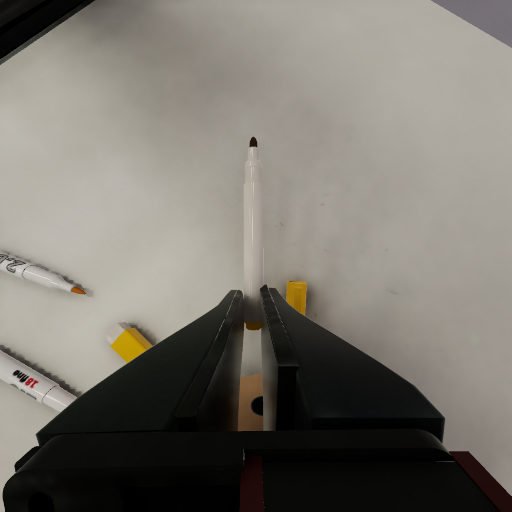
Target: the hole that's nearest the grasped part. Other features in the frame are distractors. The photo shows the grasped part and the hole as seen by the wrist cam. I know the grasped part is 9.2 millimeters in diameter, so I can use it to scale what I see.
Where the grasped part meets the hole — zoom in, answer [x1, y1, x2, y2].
[170, 230, 390, 450]
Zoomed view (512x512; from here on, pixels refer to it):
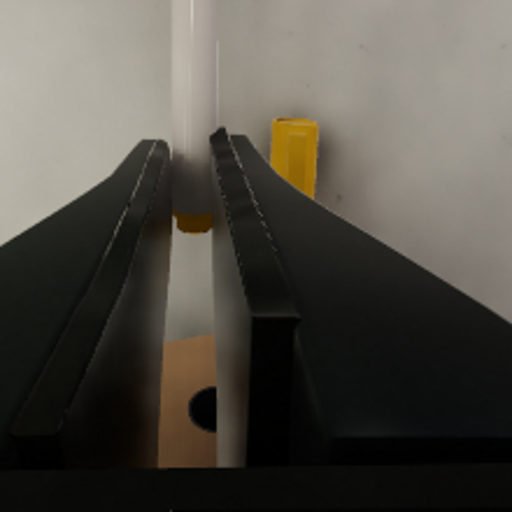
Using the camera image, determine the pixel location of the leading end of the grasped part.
[195, 229]
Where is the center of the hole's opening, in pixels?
[215, 408]
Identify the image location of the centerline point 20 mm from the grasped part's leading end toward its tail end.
[194, 129]
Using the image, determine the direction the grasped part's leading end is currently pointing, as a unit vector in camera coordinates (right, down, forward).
[0.00, 1.00, 0.03]
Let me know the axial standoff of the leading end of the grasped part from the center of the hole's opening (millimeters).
34.6
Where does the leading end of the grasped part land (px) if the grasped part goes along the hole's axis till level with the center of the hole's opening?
[197, 376]
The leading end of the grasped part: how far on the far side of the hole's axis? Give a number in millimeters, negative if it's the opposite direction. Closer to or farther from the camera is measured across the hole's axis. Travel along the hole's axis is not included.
8.2
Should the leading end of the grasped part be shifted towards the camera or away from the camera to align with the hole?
Towards
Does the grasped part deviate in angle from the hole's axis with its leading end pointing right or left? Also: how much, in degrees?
1° left
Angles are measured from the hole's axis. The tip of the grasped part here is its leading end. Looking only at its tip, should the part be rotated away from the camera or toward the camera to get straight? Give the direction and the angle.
Away from the camera, 11°
